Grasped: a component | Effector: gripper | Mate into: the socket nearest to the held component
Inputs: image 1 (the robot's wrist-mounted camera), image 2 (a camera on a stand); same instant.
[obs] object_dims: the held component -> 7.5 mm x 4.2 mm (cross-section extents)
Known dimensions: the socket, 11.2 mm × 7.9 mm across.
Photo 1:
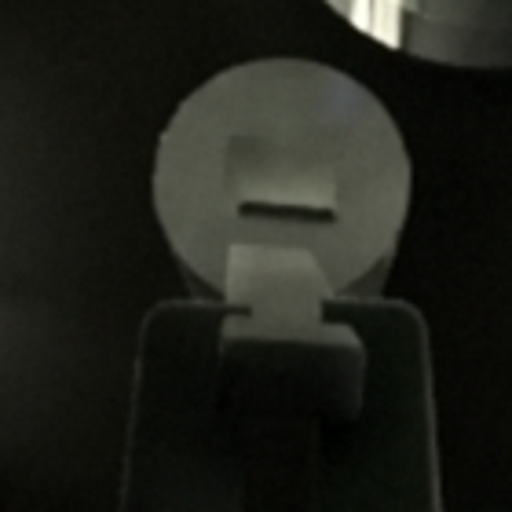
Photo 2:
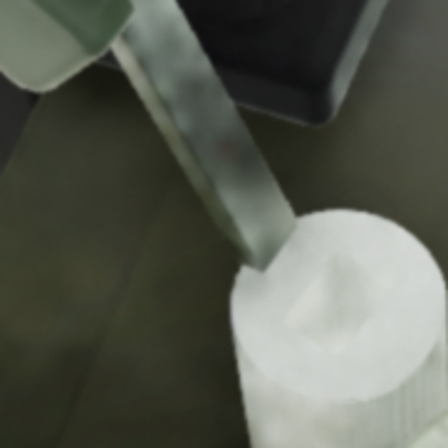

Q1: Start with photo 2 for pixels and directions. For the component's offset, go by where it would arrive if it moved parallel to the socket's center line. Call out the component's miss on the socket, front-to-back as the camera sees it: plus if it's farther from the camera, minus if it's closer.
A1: +6.4 mm
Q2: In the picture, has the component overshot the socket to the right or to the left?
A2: It has overshot to the left.
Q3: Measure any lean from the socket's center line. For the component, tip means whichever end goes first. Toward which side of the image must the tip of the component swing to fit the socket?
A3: Left
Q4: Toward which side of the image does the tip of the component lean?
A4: Right
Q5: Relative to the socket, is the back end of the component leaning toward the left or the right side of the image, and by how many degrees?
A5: Toward the left side, 15 degrees
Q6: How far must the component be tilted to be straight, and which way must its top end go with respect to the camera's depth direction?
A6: 8 degrees, top end toward the camera
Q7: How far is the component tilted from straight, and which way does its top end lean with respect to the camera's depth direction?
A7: 8 degrees, top end away from the camera
